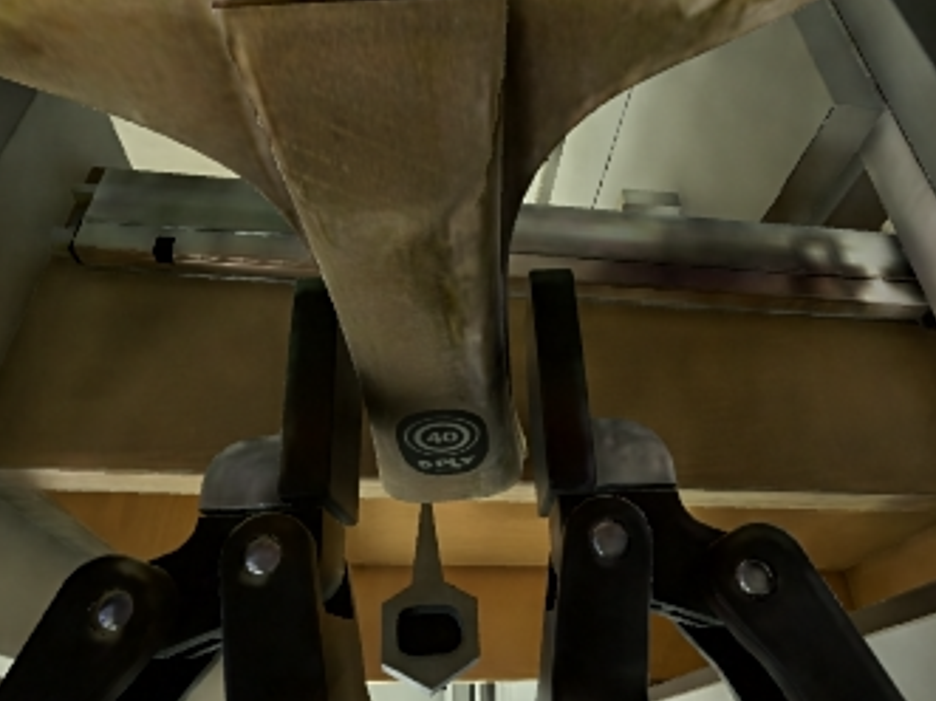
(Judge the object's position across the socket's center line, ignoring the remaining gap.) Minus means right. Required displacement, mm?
4 mm
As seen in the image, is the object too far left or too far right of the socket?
Too far right
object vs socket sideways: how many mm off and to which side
4 mm, right
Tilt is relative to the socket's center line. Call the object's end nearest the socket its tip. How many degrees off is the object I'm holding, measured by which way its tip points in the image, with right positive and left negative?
6°
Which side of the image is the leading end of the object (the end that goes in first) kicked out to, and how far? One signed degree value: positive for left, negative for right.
-6°
